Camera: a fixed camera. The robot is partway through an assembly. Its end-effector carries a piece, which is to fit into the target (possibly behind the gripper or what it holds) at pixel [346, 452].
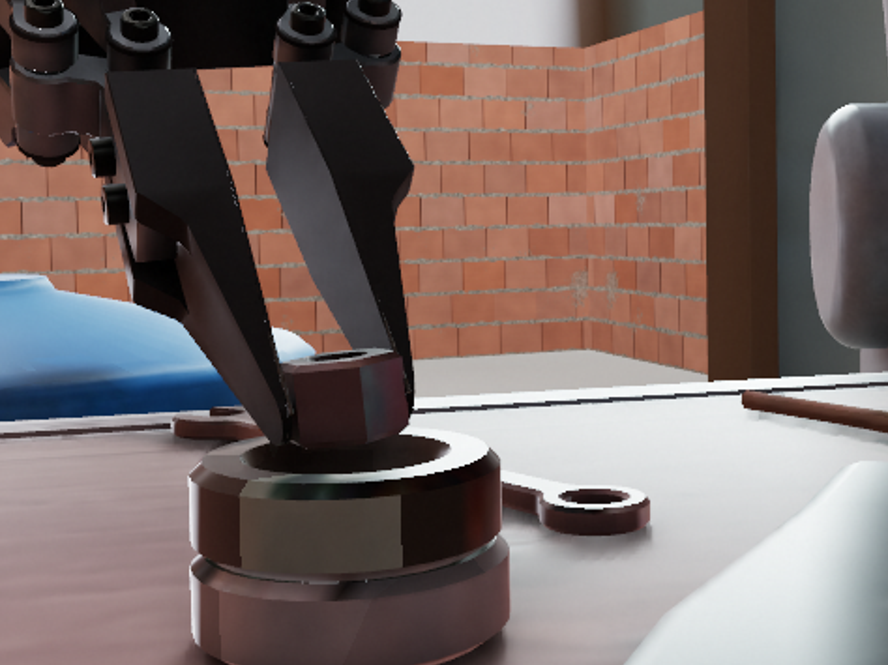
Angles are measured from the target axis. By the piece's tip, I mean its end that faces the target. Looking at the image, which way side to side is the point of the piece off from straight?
Right
